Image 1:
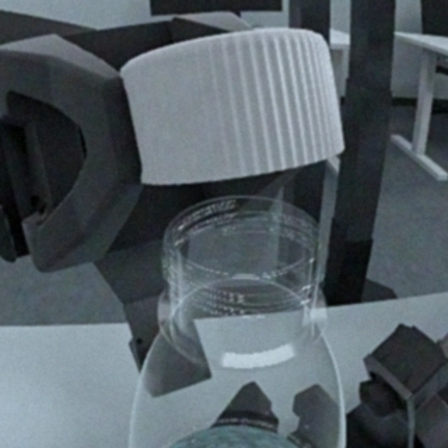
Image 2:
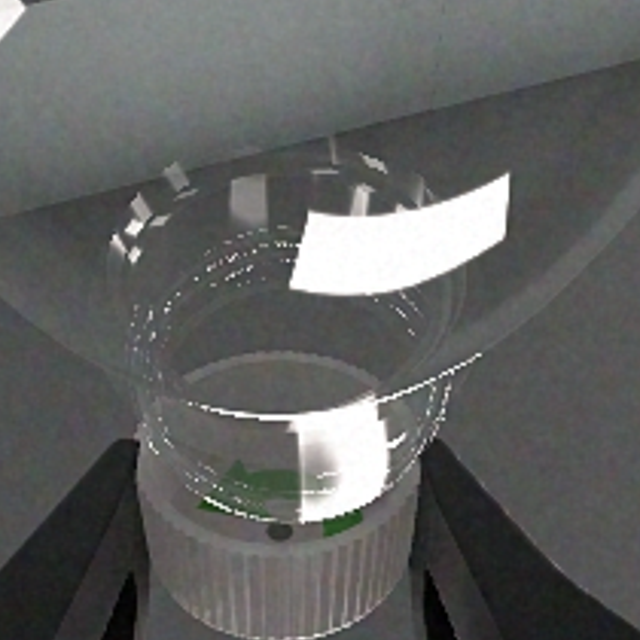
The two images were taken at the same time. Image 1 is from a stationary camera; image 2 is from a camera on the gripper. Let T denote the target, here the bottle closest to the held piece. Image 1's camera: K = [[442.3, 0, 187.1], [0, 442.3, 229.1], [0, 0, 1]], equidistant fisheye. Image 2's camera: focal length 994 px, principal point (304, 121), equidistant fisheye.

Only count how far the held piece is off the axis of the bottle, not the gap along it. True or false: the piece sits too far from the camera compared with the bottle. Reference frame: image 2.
True

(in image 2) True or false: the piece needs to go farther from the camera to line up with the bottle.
False

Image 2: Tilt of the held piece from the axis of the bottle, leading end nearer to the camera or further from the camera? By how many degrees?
17° further

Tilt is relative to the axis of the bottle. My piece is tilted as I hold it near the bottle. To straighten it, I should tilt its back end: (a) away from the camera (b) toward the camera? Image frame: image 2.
a

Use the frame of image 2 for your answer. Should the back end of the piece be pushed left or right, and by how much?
Right, 2°

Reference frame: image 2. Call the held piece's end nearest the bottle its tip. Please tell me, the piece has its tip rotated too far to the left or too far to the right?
Too far to the right.

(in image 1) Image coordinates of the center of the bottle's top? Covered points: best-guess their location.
(244, 231)

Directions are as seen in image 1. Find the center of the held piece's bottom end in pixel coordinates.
(239, 159)

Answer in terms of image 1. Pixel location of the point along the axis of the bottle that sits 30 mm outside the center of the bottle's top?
(243, 52)

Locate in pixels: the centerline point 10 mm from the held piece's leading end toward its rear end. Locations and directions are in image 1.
(229, 94)

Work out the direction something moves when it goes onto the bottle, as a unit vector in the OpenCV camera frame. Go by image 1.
[0.06, 0.85, 0.52]

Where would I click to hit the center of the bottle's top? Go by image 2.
(290, 392)

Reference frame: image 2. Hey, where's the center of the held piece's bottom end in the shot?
(277, 444)

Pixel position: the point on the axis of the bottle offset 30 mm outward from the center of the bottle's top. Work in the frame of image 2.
(294, 514)

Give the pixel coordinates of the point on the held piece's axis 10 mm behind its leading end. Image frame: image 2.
(278, 503)

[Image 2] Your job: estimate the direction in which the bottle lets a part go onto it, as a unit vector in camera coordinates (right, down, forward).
[-0.01, -0.72, -0.70]

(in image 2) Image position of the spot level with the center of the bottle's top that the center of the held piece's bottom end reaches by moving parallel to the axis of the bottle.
(273, 378)

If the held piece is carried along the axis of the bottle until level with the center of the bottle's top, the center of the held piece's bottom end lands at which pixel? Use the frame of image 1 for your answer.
(239, 237)

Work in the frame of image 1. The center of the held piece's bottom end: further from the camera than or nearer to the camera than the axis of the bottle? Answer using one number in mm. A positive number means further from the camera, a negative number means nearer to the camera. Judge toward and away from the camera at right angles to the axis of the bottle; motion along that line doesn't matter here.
-2.1

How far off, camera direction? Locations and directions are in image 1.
2.1 mm too close to the camera.
